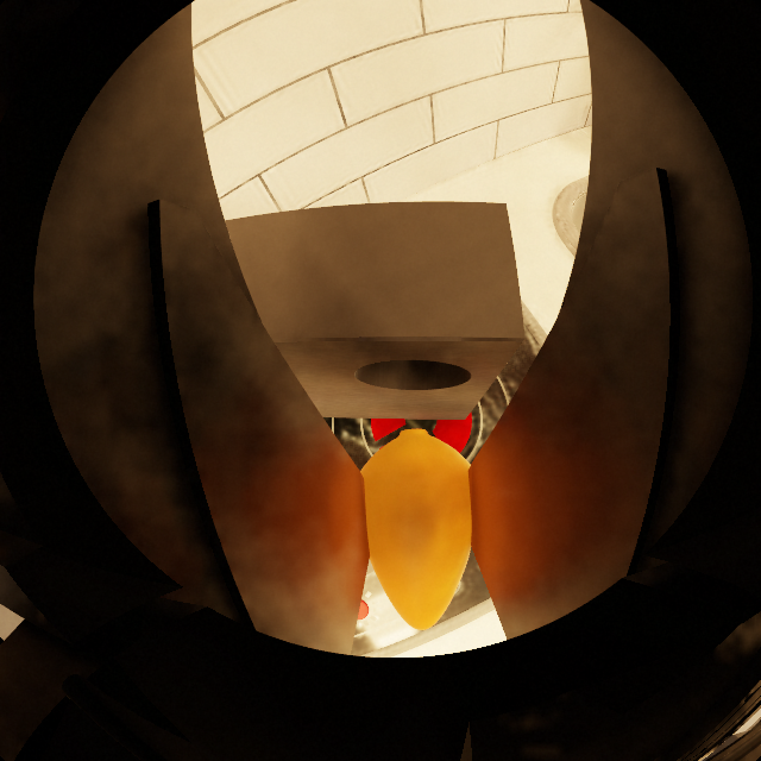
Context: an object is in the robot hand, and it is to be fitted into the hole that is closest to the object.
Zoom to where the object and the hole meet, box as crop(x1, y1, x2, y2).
crop(300, 300, 670, 670)
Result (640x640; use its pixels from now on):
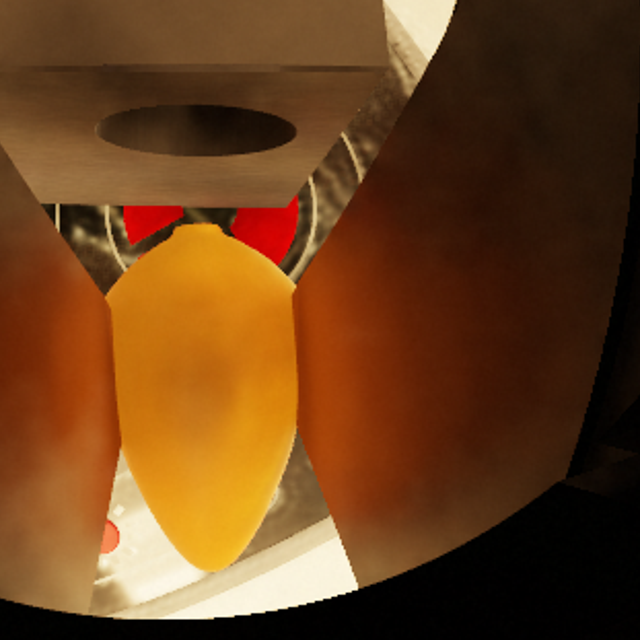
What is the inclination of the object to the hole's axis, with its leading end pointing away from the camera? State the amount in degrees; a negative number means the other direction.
0
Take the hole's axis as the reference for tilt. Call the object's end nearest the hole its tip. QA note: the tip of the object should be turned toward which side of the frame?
Right
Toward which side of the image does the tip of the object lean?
Left
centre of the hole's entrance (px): [195, 134]
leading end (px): [196, 224]
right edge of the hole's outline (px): [296, 136]
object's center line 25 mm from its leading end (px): [206, 382]
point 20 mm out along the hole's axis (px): [193, 260]
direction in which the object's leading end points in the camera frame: [-0.05, -0.97, 0.25]
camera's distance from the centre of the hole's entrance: 10.2 cm
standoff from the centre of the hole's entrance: 1.42 cm
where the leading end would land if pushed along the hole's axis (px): [197, 137]
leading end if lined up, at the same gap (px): [194, 223]
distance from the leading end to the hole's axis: 0.18 cm
